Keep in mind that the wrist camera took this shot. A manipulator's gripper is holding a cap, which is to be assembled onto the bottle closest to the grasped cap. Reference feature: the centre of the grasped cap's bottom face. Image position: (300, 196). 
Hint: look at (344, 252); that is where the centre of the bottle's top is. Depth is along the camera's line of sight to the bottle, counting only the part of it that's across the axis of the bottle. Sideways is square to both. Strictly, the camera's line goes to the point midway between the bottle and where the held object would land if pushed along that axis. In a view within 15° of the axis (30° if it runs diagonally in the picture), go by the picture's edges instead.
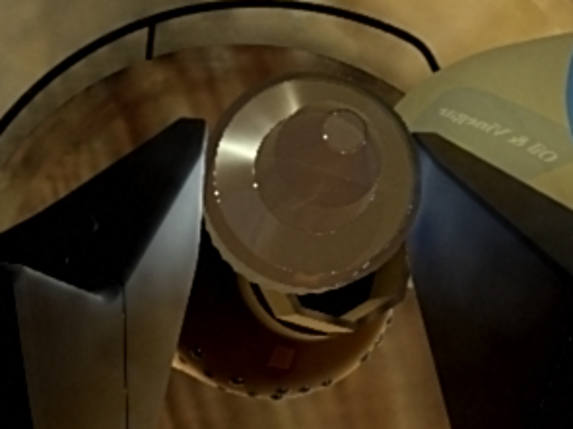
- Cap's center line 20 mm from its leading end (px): (318, 169)
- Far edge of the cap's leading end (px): (384, 151)
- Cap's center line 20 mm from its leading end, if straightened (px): (342, 165)
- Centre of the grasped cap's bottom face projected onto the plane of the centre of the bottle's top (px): (295, 199)
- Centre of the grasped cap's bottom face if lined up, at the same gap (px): (350, 250)
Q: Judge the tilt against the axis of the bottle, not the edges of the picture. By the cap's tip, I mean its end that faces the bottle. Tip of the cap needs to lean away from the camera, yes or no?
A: No
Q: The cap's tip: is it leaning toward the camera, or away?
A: away
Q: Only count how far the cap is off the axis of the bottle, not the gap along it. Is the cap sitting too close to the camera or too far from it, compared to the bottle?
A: Too close
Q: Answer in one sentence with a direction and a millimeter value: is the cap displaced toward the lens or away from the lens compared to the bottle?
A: It is displaced 3.1 mm toward the lens.
